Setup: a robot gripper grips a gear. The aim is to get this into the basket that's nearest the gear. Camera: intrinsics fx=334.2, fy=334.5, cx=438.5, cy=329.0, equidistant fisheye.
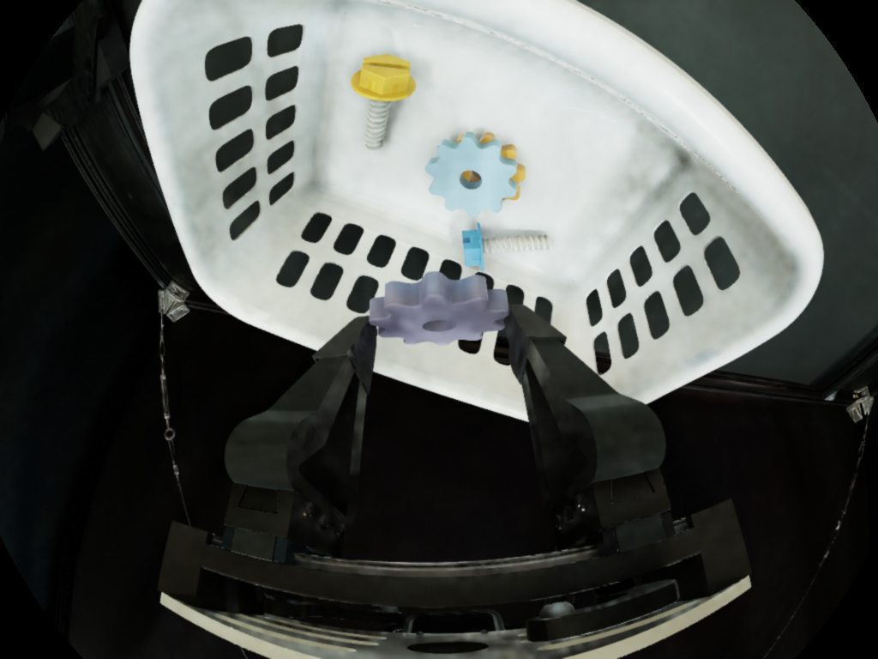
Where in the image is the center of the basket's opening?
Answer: (446, 267)
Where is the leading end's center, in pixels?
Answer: (438, 304)
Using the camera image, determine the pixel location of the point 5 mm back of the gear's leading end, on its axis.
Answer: (439, 316)
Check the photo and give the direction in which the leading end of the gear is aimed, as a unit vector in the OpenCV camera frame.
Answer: [-0.04, -0.94, 0.33]
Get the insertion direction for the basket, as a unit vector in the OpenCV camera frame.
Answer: [0.22, -0.81, 0.54]
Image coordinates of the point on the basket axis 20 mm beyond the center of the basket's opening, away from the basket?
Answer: (435, 307)
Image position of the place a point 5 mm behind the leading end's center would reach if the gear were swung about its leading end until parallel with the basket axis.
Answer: (436, 314)
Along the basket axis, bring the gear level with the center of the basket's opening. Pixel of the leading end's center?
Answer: (444, 285)
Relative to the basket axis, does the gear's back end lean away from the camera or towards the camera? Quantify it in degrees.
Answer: away, 12°
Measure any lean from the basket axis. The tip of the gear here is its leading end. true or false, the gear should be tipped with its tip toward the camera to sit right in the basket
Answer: false
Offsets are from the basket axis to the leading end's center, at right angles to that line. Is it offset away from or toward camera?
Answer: Away
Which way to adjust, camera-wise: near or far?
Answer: Near.
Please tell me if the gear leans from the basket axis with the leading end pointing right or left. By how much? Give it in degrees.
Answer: left, 17°
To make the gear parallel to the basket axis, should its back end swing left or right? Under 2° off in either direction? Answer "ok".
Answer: left
